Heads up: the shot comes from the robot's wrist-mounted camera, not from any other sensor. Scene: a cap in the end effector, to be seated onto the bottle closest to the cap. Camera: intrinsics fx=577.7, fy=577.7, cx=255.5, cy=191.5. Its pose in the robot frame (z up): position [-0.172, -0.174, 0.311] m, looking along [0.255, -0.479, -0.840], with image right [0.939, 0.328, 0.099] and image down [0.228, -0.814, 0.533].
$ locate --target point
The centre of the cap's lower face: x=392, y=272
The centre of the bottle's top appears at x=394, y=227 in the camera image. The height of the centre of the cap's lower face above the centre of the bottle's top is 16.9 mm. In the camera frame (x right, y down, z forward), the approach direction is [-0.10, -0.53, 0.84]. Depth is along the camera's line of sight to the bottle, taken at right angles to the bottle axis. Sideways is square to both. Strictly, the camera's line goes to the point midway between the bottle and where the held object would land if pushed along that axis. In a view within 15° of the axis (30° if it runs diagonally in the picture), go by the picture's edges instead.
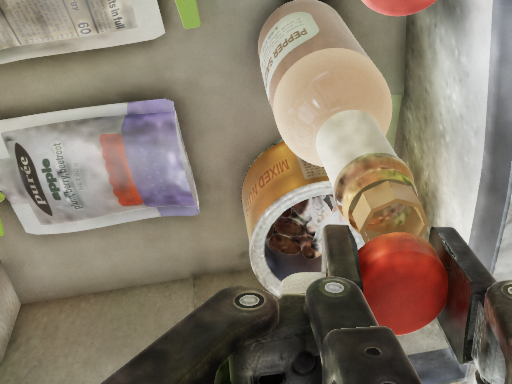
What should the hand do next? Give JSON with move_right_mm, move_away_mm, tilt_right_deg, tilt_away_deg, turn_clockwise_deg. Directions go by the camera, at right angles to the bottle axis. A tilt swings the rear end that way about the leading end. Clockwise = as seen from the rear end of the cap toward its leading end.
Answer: {"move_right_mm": 6.2, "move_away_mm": 0.1, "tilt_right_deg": -1, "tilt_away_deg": 16, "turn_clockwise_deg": 0}
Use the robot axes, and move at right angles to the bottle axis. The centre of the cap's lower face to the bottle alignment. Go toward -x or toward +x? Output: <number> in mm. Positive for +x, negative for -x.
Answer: 4.4
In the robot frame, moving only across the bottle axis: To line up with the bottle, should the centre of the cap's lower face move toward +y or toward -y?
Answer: +y
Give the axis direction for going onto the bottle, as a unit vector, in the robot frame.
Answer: [0.00, 0.00, -1.00]
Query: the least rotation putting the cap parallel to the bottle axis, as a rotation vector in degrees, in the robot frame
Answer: [12, 10, 0]
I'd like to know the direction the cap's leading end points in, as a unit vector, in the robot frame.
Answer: [0.18, -0.20, -0.96]
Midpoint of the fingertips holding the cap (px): x=385, y=255
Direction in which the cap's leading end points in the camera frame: [0.01, -0.31, 0.95]
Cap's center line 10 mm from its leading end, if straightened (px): x=403, y=297
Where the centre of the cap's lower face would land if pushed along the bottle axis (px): x=375, y=236
